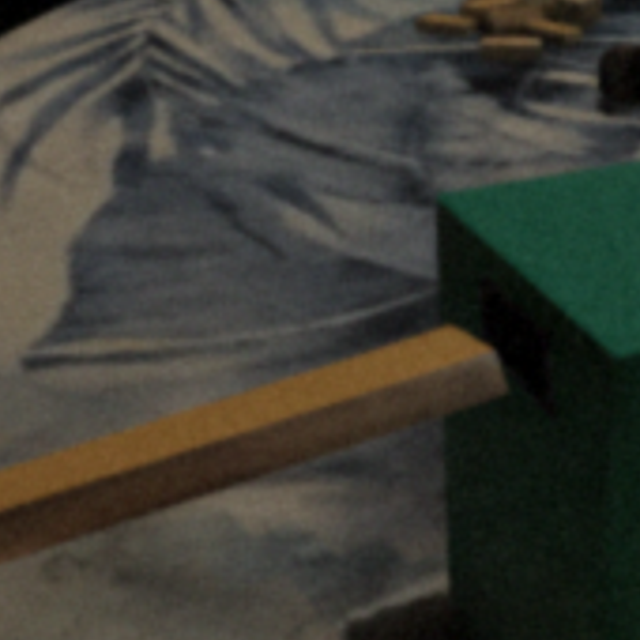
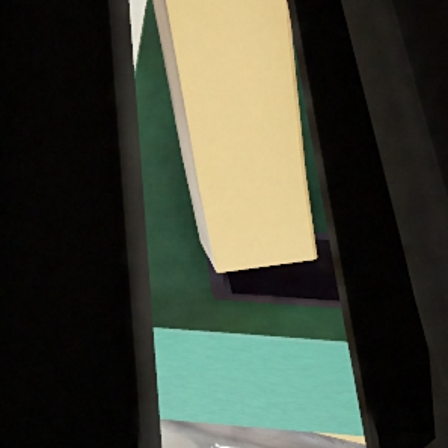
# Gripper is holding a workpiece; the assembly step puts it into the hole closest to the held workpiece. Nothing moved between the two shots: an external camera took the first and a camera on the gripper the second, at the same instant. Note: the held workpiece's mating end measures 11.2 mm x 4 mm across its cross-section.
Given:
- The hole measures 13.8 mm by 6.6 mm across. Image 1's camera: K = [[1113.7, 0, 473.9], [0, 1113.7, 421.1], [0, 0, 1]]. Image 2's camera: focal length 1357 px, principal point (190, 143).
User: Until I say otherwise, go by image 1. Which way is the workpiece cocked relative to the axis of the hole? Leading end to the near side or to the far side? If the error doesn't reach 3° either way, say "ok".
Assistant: ok

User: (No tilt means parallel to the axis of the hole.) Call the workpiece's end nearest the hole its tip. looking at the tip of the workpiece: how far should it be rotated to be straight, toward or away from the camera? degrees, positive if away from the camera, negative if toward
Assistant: +2°

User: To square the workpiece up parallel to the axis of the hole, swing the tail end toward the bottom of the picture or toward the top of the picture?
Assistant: Up

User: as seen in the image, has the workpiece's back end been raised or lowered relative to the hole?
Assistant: it's been lowered.

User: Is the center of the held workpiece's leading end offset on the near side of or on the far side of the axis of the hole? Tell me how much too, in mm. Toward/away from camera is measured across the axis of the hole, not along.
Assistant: 2 mm to the near side

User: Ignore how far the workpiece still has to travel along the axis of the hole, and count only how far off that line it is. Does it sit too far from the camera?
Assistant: No.

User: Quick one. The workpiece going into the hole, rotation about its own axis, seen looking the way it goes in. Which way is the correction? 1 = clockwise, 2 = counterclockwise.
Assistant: 1

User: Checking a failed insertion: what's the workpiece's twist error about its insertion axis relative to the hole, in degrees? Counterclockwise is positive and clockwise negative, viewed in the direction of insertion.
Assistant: 12°
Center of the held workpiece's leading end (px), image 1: (480, 356)
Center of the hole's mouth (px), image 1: (516, 343)
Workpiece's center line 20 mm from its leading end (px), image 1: (272, 426)
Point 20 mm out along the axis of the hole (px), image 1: (312, 387)
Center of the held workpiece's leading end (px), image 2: (258, 251)
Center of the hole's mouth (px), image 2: (279, 266)
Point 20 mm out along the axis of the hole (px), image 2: (264, 175)
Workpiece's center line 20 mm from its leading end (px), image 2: (237, 134)
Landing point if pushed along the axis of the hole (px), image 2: (262, 269)
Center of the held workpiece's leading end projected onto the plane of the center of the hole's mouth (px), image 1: (524, 346)
